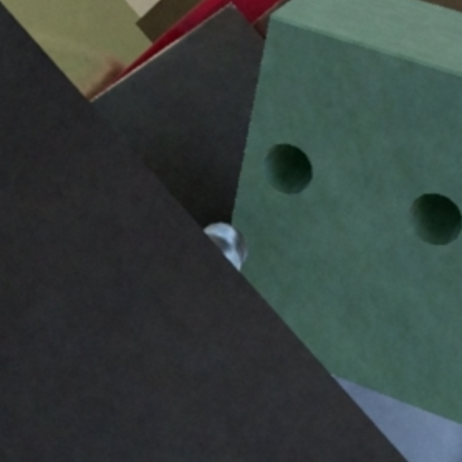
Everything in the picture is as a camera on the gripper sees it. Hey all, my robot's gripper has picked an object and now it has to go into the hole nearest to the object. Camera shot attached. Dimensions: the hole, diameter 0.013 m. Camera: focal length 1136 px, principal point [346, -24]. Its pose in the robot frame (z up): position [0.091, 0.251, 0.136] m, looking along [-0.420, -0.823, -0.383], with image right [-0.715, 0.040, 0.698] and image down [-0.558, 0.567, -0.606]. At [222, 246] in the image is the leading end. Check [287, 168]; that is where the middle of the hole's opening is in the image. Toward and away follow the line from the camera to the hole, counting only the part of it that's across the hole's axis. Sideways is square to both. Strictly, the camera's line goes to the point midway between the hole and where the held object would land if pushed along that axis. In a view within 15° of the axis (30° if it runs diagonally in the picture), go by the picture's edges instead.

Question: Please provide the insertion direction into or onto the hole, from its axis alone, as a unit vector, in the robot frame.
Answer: [-0.48, -0.88, 0.00]
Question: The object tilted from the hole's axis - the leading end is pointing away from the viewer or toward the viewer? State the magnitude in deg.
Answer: 14.8° away
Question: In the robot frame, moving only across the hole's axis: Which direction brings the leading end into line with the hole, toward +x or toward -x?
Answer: +x
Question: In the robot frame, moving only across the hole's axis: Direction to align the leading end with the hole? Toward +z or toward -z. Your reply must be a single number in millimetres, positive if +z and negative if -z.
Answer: 7.0
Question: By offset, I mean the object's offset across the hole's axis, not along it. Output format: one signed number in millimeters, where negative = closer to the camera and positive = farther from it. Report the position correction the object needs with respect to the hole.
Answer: -7.2
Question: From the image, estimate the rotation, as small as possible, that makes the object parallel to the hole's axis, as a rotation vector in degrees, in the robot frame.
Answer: [-13, 7, -3]
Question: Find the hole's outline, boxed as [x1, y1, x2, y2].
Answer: [261, 143, 312, 194]
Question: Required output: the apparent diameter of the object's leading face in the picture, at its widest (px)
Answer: 52
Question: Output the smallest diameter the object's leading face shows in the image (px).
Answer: 49
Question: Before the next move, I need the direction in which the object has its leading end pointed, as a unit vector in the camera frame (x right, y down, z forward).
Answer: [0.08, -0.10, 0.99]
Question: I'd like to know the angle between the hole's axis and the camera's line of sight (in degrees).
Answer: 31.2
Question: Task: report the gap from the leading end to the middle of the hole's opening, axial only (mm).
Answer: 29.4
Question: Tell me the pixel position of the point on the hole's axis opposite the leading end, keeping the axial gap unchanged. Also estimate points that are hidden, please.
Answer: [237, 222]
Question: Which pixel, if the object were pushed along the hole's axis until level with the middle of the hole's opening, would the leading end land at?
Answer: [273, 191]
